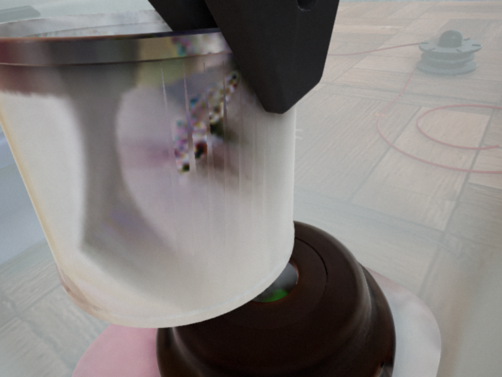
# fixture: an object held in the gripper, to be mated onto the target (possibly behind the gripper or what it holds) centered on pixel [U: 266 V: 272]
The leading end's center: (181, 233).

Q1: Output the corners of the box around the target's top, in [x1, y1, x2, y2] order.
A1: [196, 225, 338, 336]
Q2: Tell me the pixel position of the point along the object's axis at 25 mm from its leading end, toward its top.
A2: (168, 152)
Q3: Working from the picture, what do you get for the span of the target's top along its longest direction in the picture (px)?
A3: 143
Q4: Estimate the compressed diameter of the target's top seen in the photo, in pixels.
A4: 110
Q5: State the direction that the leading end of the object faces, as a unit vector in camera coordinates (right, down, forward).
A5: [0.03, 0.87, 0.50]
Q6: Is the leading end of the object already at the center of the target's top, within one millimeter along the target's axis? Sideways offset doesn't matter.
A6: no
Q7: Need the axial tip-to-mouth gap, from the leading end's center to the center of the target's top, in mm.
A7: 26.0
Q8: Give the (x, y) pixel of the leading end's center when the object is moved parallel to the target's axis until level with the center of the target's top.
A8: (199, 293)
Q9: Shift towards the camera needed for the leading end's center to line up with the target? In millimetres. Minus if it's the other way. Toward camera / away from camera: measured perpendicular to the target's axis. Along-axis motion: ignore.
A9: -2.0
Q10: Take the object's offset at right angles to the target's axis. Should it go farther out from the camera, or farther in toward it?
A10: Farther out from the camera, 2.0 mm.
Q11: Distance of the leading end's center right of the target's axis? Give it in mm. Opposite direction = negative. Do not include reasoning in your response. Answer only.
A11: -23.0
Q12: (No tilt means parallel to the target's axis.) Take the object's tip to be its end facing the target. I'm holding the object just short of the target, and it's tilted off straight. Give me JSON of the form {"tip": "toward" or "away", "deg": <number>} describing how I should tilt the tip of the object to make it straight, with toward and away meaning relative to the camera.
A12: {"tip": "away", "deg": 4.4}
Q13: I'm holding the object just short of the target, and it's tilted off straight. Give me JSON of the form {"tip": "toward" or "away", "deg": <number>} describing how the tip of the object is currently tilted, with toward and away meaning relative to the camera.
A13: {"tip": "toward", "deg": 4.4}
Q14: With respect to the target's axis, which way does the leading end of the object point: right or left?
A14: left
